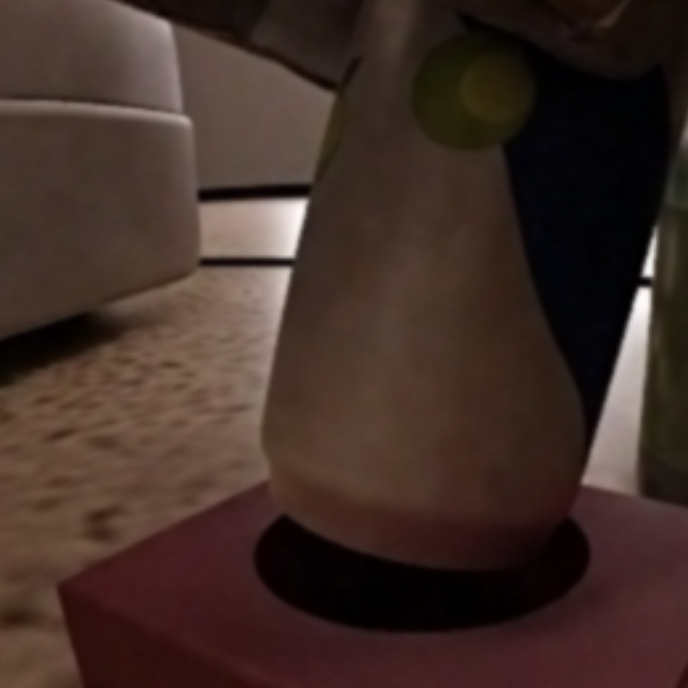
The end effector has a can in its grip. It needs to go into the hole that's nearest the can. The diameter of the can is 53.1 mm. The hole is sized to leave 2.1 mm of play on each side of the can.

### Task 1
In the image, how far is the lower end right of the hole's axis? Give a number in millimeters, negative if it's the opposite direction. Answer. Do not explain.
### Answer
-2.3

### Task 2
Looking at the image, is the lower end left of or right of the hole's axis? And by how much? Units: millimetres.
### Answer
Left, 2.3 mm

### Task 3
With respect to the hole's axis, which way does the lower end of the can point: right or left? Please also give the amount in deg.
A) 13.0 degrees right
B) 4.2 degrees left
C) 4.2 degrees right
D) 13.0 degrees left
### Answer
D

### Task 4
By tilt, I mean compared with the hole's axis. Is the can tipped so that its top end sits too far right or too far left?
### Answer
right

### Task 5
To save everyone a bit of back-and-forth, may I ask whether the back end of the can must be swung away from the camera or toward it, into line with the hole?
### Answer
Toward

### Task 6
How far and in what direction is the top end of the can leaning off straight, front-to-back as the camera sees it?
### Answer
4.2° away from the camera
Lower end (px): (407, 511)
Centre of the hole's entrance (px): (421, 541)
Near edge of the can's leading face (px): (410, 568)
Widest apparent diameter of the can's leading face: 282 px
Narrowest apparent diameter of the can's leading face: 95 px
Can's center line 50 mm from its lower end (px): (481, 215)
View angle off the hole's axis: 64.0 degrees
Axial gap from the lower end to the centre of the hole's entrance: 5.4 mm
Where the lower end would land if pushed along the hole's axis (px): (408, 540)
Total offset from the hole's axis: 2.4 mm
